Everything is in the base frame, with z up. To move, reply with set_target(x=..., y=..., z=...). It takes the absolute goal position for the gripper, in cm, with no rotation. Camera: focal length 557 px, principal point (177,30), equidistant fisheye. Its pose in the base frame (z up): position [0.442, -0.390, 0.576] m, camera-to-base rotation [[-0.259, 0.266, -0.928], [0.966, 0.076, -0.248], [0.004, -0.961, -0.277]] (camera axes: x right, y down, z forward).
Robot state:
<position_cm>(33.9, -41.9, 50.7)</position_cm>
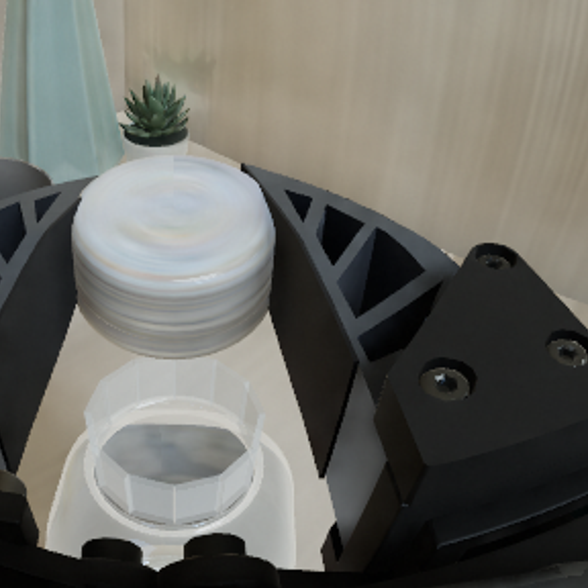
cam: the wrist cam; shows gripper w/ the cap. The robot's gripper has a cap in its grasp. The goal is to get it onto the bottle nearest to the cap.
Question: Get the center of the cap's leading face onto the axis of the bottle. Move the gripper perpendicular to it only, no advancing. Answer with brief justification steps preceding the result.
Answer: Now at (33.9, -41.9, 50.7)
Move by (2.2, 0.6, 0.0)
x: 33.9 + 2.2 = 36.1
y: -41.9 + 0.6 = -41.3
z: 50.7 + 0.0 = 50.7
Final answer: set_target(x=36.1, y=-41.3, z=50.7)
